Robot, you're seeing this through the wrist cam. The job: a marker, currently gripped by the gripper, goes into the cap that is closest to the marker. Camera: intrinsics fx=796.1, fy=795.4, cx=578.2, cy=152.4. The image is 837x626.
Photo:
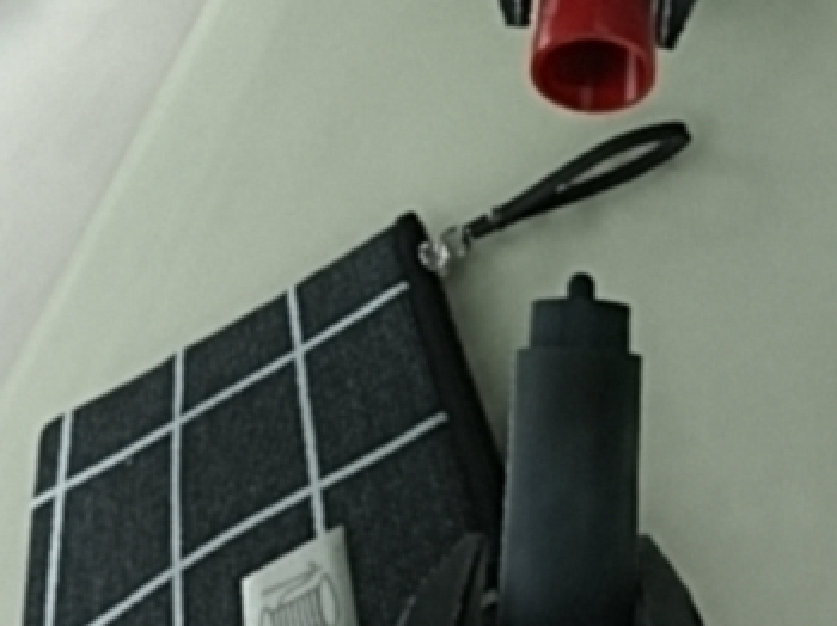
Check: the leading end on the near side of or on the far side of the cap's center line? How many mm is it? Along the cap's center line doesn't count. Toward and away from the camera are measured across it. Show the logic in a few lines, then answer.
Leading end at (581, 271), cap at (592, 75)
Gap along the axis ≈ 24.3 mm
Pushed straight in, it lands at (588, 142)
Its miss has a component of 66.6 px to the far side
Scale that way ≈ 3.79 px/mm
Offset = 66.6 / 3.79 = 17.6 mm
Final answer: far side, 17.6 mm

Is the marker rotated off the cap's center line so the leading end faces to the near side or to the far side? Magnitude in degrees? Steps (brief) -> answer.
If it were straight, the marker would be seen about 64° from end-on
It's seen about 79° from end-on
Its back end leans 79 - 64 = 15° to the far side, so its leading end points to the near side
Final answer: near side, 15 deg
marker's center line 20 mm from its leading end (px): (576, 408)
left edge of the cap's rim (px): (537, 73)
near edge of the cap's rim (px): (594, 38)
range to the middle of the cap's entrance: 12.2 cm
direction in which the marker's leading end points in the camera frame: [0.04, -0.94, 0.33]
